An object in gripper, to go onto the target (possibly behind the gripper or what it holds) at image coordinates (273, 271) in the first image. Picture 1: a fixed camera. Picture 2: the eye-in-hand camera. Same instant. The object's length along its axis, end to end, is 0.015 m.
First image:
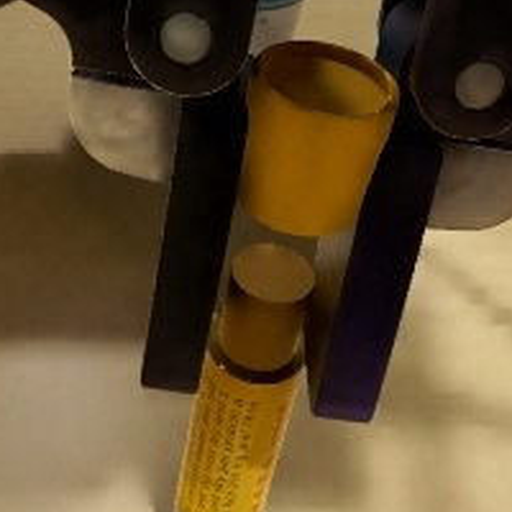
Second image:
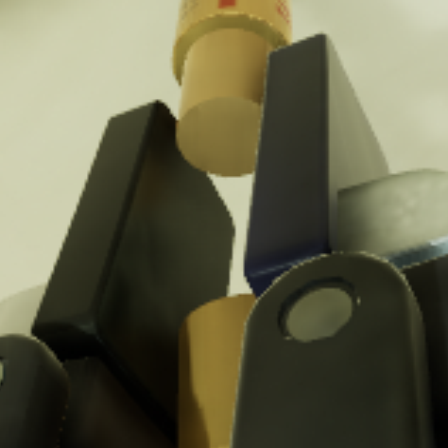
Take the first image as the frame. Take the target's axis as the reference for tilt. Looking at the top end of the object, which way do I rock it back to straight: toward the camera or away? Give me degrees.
Away from the camera, 5°

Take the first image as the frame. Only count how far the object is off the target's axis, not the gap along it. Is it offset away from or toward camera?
Toward

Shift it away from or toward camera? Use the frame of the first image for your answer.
Away
